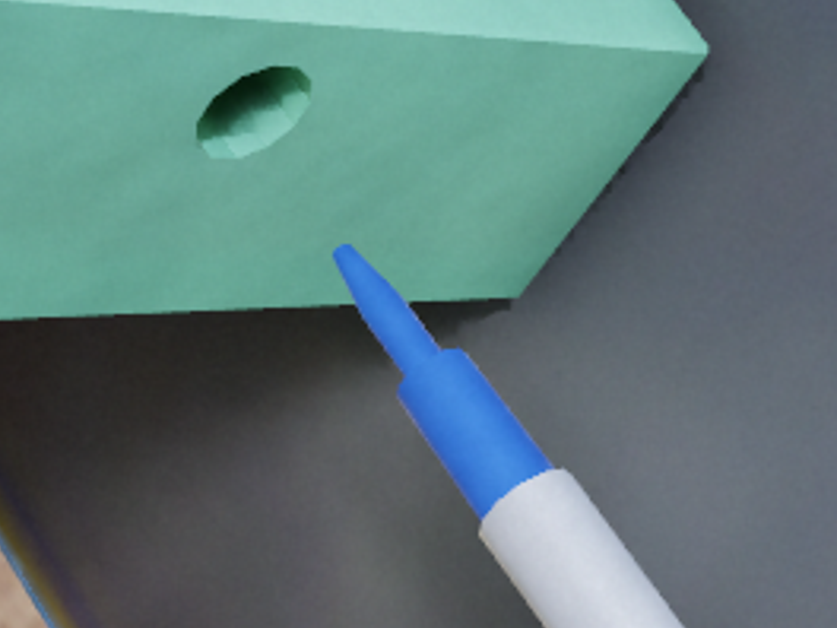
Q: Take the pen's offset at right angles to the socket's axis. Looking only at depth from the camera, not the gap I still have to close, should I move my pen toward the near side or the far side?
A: Toward the far side.
